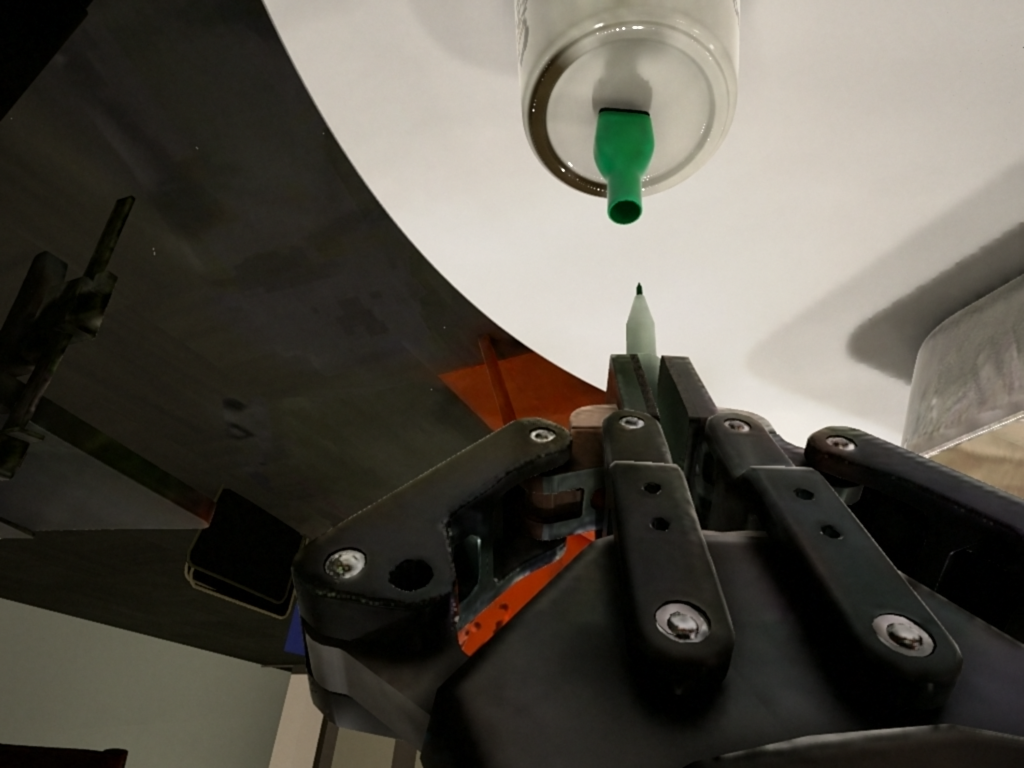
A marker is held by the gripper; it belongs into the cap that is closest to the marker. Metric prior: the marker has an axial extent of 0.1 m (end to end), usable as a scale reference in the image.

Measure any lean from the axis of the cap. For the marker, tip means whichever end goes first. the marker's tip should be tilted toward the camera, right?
no
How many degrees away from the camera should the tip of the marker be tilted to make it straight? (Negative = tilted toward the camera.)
14°
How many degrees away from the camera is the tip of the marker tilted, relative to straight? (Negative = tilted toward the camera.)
-14°
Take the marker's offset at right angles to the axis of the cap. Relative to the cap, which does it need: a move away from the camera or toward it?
toward
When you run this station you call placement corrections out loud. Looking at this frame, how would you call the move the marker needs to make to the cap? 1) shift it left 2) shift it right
1
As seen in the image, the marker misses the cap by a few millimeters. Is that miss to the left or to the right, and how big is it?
To the right, 3.6 mm
